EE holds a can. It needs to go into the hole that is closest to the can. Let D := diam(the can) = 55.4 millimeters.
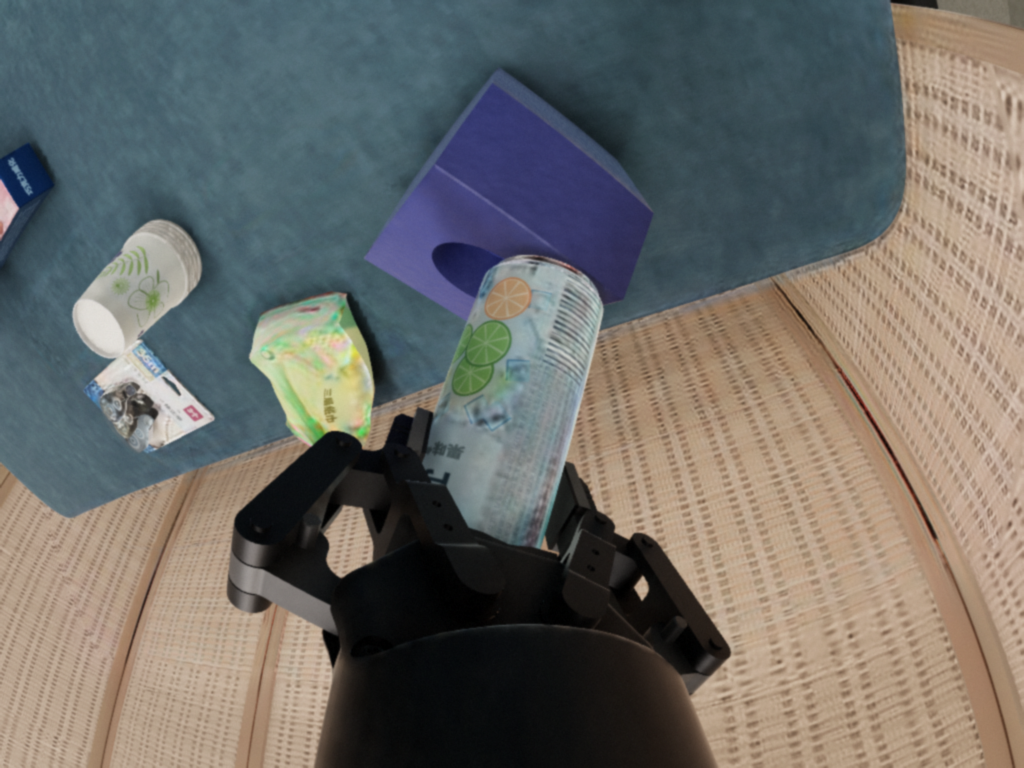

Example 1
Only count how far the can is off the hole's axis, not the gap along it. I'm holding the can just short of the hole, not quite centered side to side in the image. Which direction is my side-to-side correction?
Leftward.
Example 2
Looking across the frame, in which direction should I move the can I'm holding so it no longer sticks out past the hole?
To the left.
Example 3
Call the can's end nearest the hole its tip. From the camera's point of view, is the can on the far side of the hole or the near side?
The near side
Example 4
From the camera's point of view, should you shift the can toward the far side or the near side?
The far side
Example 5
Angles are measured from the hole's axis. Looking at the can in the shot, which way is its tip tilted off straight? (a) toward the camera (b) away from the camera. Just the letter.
b
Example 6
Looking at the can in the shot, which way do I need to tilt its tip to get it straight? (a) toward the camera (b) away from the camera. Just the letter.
a
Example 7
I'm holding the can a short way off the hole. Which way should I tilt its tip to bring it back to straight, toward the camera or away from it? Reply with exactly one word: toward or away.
toward
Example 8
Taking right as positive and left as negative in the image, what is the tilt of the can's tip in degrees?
-5°
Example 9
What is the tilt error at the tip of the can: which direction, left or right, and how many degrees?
Left, 5°
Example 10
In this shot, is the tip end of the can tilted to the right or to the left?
It's tilted to the left.
